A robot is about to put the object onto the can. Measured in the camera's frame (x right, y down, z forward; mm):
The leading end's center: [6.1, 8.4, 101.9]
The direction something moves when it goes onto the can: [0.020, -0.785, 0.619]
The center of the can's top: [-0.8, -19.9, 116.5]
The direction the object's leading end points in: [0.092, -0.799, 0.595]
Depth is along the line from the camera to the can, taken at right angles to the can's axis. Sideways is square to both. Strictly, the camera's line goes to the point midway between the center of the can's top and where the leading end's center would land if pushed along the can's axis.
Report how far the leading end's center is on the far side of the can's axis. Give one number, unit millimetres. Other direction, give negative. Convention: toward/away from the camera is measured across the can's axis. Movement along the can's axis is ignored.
6
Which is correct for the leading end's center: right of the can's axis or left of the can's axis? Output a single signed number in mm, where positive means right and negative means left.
7
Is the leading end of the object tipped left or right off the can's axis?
right
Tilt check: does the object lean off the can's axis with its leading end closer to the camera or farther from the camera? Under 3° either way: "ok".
ok
